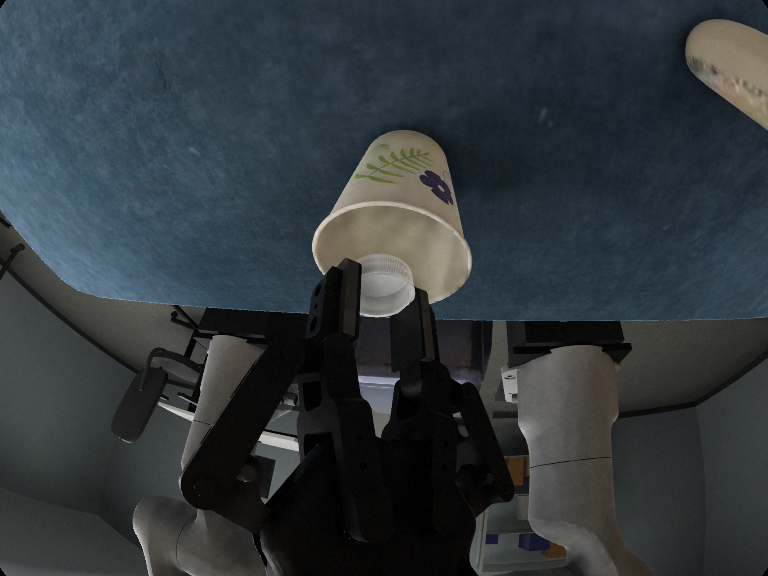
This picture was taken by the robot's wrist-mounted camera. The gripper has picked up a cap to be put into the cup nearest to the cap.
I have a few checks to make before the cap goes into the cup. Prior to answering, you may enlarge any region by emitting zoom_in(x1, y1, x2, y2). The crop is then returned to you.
zoom_in(180, 60, 520, 400)
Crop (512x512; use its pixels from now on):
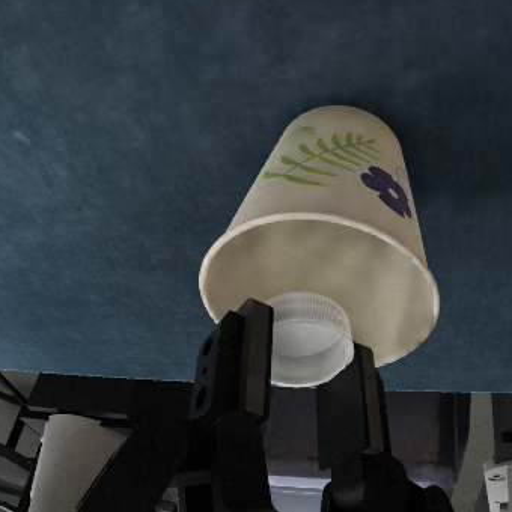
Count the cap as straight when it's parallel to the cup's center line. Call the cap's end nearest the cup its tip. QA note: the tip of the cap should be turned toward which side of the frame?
Right
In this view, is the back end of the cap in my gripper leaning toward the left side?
No
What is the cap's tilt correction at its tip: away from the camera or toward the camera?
The tip needs 5° toward the camera.
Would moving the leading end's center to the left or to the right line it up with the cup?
right
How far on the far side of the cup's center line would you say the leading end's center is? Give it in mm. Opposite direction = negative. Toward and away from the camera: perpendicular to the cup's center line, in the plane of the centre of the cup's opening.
5.9
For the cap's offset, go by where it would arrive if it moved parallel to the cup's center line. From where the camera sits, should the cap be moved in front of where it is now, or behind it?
in front
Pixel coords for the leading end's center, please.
[298, 323]
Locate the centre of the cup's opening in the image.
[317, 307]
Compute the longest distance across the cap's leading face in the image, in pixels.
97 px
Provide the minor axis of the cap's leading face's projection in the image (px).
65 px
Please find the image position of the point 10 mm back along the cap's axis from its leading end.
[299, 348]
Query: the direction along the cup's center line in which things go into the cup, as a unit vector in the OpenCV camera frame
[0.13, -0.81, 0.58]
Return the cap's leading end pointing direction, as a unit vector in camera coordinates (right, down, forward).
[-0.06, -0.77, 0.64]
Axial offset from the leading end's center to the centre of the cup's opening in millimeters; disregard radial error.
3.0 mm
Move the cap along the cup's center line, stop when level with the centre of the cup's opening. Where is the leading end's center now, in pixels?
[299, 316]
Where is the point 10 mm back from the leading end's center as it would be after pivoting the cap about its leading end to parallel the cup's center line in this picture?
[293, 349]
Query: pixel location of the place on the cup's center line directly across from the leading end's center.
[316, 314]
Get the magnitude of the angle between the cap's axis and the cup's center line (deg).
12 deg
